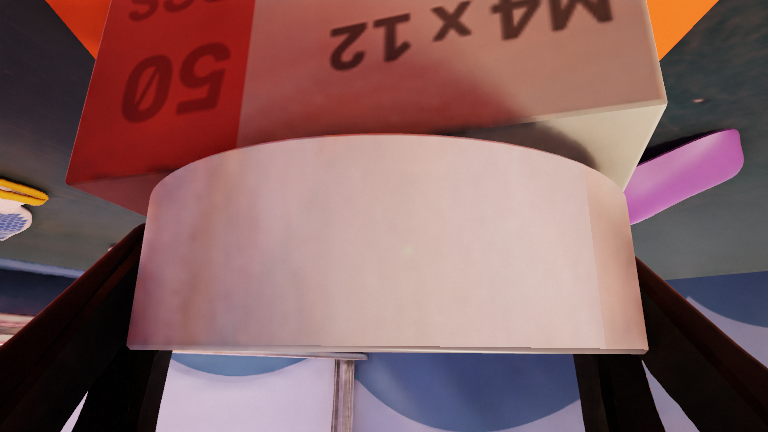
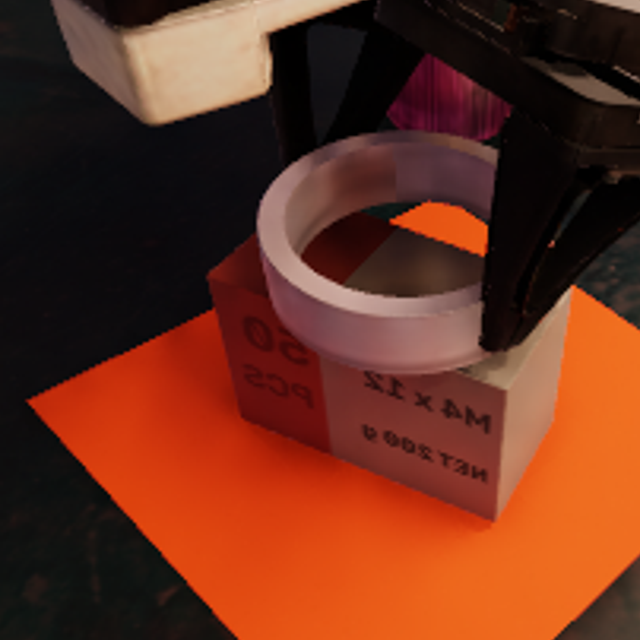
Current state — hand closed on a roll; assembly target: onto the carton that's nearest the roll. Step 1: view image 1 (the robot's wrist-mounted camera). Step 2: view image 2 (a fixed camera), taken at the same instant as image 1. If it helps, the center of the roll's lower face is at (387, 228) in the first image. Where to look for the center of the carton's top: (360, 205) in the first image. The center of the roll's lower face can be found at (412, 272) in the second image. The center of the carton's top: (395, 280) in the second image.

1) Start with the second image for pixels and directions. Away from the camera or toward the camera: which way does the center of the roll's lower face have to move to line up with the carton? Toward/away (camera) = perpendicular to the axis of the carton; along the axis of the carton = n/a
away

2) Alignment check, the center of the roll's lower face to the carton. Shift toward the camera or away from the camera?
away

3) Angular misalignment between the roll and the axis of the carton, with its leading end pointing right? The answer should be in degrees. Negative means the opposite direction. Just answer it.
+1

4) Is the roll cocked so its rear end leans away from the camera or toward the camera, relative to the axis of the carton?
toward

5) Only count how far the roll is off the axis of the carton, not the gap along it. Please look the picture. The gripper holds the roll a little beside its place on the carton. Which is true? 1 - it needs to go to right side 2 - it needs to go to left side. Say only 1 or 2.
2

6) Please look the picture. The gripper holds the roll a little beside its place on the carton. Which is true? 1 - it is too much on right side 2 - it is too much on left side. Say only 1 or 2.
1
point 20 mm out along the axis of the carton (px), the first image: (357, 300)
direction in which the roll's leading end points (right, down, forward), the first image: [0.01, -0.96, 0.28]
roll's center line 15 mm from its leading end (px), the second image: (410, 236)
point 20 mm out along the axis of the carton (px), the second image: (393, 231)
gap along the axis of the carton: 5.8 mm
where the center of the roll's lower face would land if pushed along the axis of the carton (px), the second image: (413, 285)
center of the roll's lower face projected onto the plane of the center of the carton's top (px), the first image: (387, 202)

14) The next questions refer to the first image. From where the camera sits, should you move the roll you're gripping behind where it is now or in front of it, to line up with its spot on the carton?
Behind

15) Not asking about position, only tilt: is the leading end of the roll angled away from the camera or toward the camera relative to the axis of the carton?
toward
